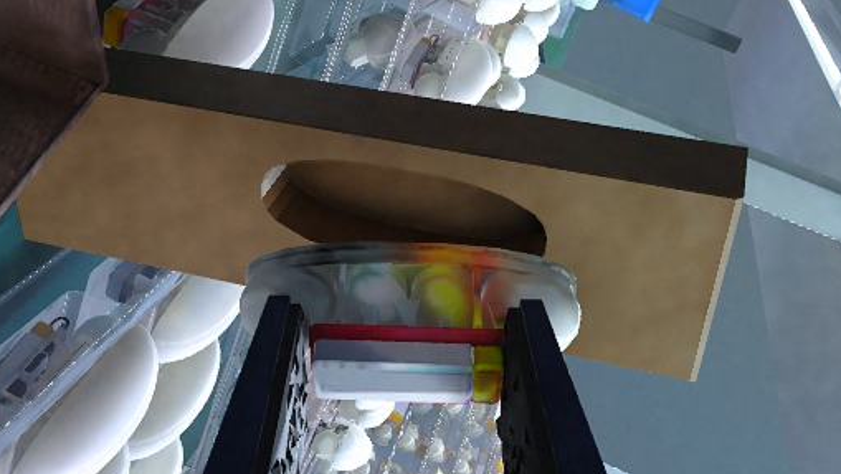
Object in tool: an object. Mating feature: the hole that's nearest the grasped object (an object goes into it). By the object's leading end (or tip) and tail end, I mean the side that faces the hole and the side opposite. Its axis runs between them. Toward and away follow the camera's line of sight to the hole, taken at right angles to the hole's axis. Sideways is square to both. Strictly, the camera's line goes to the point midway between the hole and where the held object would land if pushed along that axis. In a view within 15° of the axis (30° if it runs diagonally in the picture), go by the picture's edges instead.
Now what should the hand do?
Tilt the object's tail end 17.4° to the left and 3.6° toward the viewer, pivoting on its leading end. Shift the object 7.8 mm to the left and 11.4 mm away from the viewer. Then slide it straight in.
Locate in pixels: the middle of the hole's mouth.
(398,217)
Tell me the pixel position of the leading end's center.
(409,283)
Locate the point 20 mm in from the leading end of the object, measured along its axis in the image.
(406,370)
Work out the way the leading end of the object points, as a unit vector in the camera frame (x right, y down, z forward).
[0.06, -0.72, 0.69]
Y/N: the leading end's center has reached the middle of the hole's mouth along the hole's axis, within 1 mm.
no
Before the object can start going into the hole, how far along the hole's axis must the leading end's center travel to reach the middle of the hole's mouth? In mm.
31.2 mm
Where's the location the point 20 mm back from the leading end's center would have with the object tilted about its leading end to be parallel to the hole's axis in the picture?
(375,353)
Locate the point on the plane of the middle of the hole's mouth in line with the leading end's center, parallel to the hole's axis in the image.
(452,195)
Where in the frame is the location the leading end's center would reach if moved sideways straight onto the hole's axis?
(350,305)
